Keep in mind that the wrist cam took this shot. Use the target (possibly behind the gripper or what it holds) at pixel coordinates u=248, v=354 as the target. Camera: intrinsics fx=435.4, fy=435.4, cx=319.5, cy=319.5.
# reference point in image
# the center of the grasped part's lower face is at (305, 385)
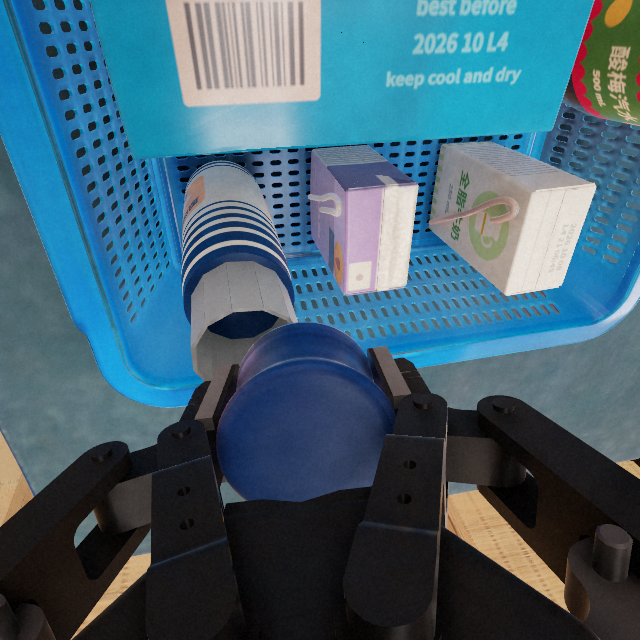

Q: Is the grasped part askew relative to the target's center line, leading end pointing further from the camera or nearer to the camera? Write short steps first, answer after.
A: If it were straight, the grasped part would be seen about 44° from end-on
It's seen about 27° from end-on
Its rear end leans 44 - 27 = 17° nearer to the camera, so its leading end points further from the camera
So: Further
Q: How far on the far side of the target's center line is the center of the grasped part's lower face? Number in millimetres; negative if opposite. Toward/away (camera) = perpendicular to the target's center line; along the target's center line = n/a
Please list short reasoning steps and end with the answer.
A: Leading end at (305, 385), target at (248, 354)
Gap along the axis ≈ 15.1 mm
Pushed straight on, it lands at (297, 358)
Its miss has a component of 15.0 px further from the camera
Scale that way ≈ 2.1 px/mm
Offset = 15.0 / 2.1 = 7.1 mm
So: 7.1
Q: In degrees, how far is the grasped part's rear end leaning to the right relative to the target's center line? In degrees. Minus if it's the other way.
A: -7
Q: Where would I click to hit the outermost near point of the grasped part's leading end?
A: (295, 322)
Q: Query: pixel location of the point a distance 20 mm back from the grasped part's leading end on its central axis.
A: (307, 416)
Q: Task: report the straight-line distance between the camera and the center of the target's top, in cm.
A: 15.9 cm
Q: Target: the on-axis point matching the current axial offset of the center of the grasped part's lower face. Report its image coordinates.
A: (253, 382)
